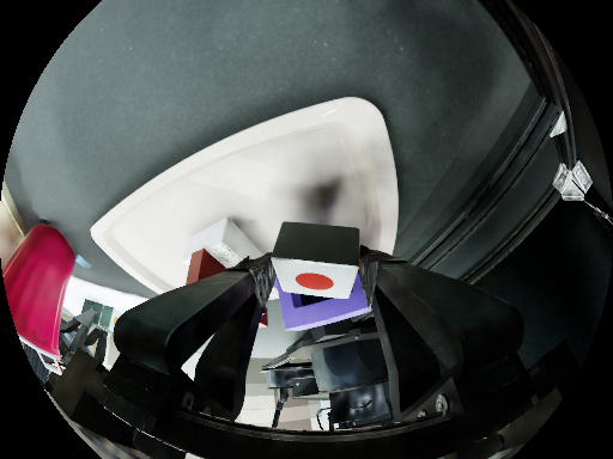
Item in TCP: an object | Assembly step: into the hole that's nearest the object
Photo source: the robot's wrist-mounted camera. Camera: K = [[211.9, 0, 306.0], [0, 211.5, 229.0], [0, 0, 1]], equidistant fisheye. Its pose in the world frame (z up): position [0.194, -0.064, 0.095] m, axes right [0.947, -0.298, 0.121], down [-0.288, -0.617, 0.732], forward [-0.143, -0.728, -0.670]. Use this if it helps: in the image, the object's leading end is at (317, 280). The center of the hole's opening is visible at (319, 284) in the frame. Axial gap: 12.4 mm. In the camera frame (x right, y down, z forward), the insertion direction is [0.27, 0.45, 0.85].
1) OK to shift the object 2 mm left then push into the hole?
Not yet. Tilt the object's rear end 11° left and 13° down in the image, pivoting on its leading end. Twist it 20° counterclockwise, as seen from its rear end. Then make that move, and slide it straight in.
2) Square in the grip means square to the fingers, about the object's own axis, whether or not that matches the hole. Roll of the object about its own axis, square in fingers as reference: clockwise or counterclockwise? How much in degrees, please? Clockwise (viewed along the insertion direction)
clockwise, 8°
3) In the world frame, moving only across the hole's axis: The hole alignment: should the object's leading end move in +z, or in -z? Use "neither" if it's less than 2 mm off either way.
neither
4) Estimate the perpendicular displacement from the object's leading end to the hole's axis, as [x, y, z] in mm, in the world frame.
[-1.9, 0.1, -0.4]
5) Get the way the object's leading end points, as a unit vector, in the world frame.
[-0.23, -0.97, -0.02]
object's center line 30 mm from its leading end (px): (315, 250)
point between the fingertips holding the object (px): (318, 255)
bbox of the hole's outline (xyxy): [287, 260, 353, 308]
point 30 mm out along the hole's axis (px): (306, 272)
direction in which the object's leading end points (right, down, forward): [0.07, 0.65, 0.76]
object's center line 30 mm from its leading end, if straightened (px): (303, 264)
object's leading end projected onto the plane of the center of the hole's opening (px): (322, 284)
